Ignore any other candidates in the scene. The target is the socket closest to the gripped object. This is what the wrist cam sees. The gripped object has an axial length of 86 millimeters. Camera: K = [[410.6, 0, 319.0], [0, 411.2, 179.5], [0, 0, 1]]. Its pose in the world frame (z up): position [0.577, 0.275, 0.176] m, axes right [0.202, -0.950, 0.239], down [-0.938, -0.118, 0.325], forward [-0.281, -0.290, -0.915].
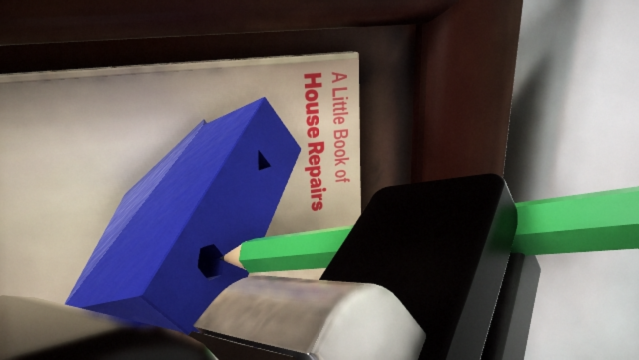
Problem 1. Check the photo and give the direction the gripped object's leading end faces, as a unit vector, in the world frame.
[-0.50, 0.54, -0.68]
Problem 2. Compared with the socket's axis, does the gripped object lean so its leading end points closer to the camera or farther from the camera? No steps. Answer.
Farther
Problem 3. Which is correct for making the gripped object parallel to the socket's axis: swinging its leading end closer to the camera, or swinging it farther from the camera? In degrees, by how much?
8.0° closer
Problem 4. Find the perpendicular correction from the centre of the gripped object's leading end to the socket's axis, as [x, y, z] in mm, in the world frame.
[0.0, 1.2, 1.3]
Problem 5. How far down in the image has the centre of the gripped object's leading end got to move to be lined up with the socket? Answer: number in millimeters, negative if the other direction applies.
+0.3
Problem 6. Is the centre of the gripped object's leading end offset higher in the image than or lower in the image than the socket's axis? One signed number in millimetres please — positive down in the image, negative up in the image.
-0.3
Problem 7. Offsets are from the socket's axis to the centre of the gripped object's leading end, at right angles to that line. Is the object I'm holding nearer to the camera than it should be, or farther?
It's farther than it should be.
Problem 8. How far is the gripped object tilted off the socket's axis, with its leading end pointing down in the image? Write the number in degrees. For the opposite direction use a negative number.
-4.5
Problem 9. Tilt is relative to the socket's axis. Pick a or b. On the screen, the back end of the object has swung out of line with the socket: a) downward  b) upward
a
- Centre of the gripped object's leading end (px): (220, 258)
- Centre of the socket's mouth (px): (211, 261)
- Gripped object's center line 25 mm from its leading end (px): (296, 250)
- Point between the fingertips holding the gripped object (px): (453, 222)
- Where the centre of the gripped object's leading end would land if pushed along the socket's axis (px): (216, 259)
